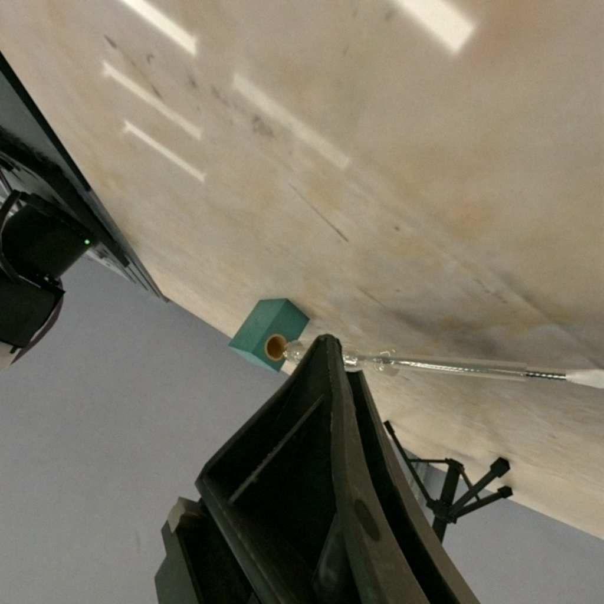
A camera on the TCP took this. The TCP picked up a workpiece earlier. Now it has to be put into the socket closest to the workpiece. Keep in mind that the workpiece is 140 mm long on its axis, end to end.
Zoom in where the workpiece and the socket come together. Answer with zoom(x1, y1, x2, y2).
zoom(220, 290, 320, 390)
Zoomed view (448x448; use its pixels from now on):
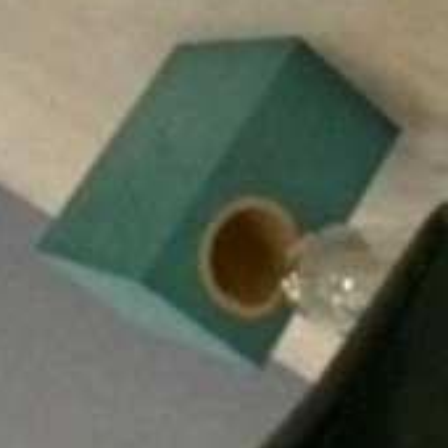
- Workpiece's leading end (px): (314, 275)
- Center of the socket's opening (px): (251, 257)
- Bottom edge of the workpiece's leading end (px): (306, 320)
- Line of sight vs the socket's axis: 30.8°
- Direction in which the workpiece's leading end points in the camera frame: [-0.61, 0.10, 0.79]
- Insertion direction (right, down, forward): [-0.58, 0.02, 0.82]
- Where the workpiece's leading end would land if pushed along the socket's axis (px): (217, 252)
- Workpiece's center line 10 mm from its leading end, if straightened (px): (354, 284)
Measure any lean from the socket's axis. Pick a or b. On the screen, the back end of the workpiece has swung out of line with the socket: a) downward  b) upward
b
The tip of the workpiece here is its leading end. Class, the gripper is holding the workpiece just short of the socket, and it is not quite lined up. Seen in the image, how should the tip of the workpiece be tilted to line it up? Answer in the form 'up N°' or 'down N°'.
up 4.6°
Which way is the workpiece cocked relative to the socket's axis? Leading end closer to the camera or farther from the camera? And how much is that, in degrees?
Closer, 1.0°
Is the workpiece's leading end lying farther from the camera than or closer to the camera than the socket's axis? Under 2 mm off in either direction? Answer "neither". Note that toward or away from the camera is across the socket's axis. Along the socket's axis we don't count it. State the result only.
Closer
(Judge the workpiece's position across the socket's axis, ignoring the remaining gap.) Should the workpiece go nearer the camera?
No
